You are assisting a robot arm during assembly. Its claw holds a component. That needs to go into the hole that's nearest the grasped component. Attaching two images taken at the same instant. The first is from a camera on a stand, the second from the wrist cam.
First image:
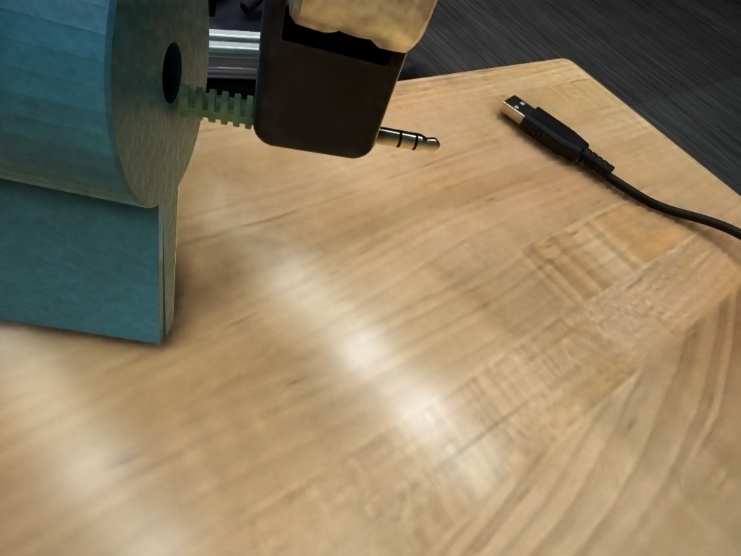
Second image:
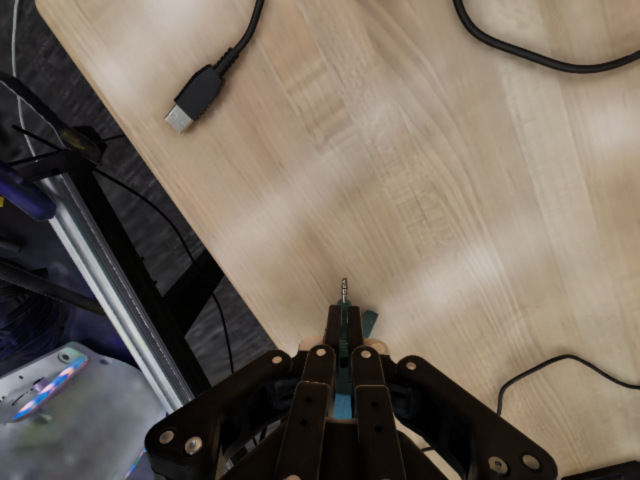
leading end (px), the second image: (343, 354)
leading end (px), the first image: (181, 100)
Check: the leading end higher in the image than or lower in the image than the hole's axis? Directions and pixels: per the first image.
lower
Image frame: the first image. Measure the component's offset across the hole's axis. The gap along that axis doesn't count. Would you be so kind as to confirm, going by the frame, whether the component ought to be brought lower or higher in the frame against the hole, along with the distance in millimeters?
Higher, 4.0 mm
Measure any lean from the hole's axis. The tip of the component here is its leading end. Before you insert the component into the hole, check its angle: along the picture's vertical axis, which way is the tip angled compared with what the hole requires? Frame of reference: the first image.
Down
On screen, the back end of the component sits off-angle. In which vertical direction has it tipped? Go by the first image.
Up
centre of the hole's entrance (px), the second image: (342, 361)
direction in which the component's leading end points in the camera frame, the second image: [0.01, 0.93, 0.37]
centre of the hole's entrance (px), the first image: (172, 73)
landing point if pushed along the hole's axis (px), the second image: (343, 355)
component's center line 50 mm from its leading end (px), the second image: (344, 279)
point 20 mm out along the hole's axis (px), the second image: (348, 334)
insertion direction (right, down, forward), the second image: [-0.14, 0.90, 0.40]
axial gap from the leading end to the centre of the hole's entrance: 1.2 mm
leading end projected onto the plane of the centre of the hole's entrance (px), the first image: (174, 98)
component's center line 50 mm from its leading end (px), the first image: (434, 145)
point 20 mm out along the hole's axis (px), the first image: (288, 103)
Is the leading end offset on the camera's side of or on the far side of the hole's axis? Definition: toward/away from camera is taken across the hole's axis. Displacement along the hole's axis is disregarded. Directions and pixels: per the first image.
far side
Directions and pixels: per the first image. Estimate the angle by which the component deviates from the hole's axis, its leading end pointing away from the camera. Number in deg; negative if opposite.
-8
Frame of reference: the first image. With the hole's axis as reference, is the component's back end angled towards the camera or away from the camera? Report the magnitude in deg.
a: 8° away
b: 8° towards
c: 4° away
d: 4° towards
a
